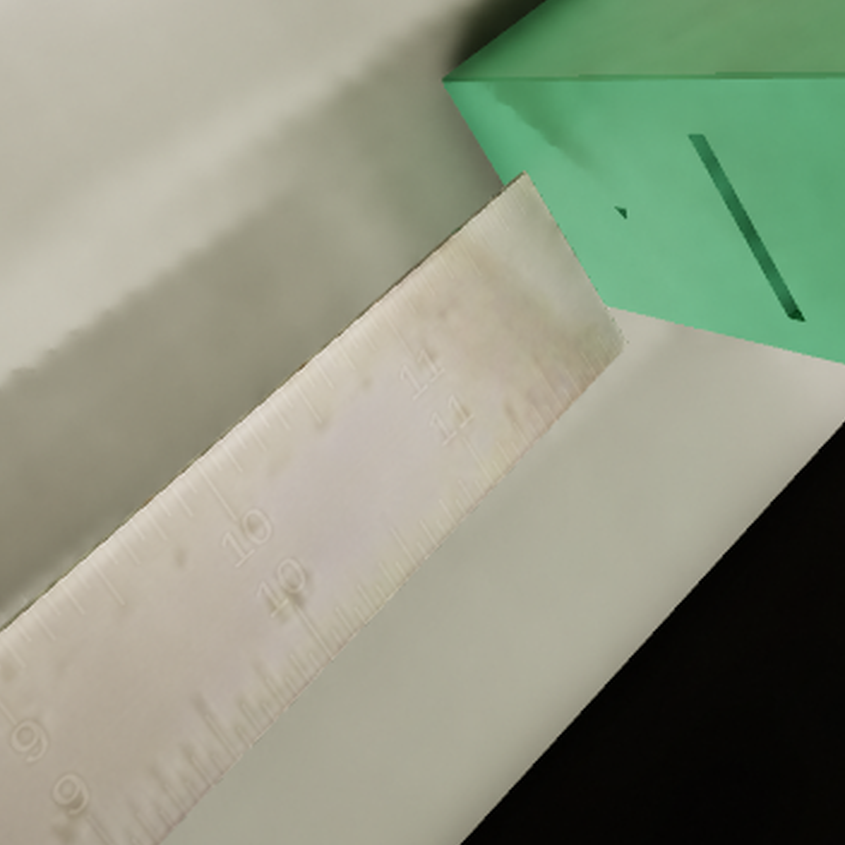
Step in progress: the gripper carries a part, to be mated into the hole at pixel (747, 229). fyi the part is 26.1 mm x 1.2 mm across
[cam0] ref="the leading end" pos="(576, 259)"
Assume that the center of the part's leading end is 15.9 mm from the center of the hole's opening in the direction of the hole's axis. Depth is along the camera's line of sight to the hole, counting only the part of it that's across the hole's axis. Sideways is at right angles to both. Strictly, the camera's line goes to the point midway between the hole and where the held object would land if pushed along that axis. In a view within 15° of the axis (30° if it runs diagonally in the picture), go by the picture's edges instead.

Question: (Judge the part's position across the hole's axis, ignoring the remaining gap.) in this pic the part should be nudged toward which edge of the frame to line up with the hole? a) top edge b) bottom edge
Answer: b
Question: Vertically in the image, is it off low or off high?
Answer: High
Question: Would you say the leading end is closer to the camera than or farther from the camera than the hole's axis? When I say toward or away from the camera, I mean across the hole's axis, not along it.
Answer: Farther
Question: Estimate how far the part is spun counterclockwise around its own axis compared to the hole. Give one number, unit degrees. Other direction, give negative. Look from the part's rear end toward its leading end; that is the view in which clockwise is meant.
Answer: 2
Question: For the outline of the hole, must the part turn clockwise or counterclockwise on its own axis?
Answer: Clockwise
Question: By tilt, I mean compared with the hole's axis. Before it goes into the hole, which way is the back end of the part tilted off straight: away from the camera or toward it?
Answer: The back end is tilted 10° toward the camera.
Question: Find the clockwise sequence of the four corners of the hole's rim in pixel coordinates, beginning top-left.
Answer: (686, 133), (703, 134), (806, 322), (788, 318)
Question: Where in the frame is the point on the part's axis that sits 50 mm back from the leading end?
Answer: (270, 555)
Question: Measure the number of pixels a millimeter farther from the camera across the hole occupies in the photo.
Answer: 3.9
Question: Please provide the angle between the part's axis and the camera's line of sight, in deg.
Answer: 59°
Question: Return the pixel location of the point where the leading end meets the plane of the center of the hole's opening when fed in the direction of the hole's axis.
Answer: (663, 182)
